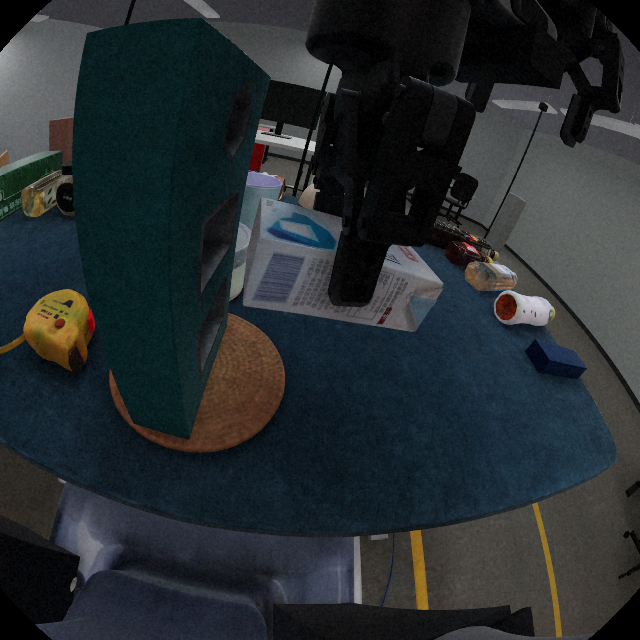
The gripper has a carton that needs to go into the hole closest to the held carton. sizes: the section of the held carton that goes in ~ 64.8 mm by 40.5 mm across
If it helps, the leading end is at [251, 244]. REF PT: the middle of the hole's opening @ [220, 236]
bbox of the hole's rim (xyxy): [200, 191, 239, 294]
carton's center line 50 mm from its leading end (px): [333, 262]
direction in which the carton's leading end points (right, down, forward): [-0.93, -0.14, -0.34]
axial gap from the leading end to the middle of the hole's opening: 20.7 mm
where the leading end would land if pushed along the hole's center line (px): [216, 237]

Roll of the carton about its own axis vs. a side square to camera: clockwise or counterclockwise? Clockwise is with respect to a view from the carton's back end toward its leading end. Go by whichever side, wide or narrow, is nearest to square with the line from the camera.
counterclockwise

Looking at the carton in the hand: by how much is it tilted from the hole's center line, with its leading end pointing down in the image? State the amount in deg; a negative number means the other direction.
+1

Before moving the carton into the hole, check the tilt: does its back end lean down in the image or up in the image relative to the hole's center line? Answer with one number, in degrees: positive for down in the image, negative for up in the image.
-1

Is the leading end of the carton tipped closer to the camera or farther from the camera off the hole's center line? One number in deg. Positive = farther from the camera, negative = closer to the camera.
-11

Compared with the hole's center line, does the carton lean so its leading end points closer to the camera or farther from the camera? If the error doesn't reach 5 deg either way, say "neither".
closer

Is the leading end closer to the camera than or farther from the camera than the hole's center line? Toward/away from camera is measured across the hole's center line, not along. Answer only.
closer

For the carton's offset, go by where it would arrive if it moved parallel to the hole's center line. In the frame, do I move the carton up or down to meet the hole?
up

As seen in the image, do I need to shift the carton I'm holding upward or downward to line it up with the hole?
upward
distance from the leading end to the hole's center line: 8.9 mm
